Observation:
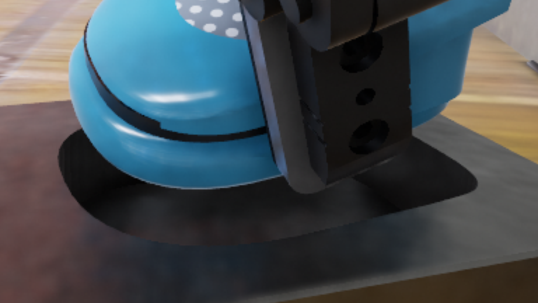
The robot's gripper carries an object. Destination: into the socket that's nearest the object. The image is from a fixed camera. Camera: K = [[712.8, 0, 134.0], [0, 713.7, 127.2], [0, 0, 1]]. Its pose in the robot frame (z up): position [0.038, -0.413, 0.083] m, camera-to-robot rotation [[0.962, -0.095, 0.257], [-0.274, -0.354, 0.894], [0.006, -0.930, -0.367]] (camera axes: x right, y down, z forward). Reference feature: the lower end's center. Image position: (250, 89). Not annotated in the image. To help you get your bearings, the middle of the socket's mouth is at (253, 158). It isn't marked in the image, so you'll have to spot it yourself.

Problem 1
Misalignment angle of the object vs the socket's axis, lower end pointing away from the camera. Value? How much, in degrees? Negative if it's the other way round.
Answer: 15.5
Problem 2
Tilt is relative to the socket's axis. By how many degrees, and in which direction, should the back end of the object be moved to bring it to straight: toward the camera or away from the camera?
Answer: 15.5°, away from the camera
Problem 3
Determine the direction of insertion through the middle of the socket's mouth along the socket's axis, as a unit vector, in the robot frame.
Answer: [0.00, 0.00, -1.00]
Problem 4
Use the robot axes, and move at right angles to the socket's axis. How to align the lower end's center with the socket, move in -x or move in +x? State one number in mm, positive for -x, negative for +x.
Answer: 4.3
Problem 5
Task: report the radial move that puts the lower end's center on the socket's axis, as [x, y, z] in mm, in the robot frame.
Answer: [-4.3, -12.3, 0.0]
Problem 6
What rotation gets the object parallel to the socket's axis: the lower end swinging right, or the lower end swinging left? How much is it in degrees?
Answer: 0.5 deg right
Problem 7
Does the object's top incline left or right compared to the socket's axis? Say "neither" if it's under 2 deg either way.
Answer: neither
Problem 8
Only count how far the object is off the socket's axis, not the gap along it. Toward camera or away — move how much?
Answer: 13.0 mm toward the camera.
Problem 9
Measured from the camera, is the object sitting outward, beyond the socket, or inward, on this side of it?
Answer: Outward
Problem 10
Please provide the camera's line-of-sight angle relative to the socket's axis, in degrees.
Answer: 66.4
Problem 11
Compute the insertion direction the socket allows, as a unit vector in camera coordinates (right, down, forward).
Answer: [-0.01, 0.93, 0.37]
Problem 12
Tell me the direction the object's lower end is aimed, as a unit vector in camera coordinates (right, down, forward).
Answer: [0.03, 0.80, 0.60]
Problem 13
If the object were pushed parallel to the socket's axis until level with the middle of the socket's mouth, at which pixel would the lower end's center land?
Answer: (247, 133)
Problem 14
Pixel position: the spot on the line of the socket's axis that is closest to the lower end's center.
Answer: (256, 110)
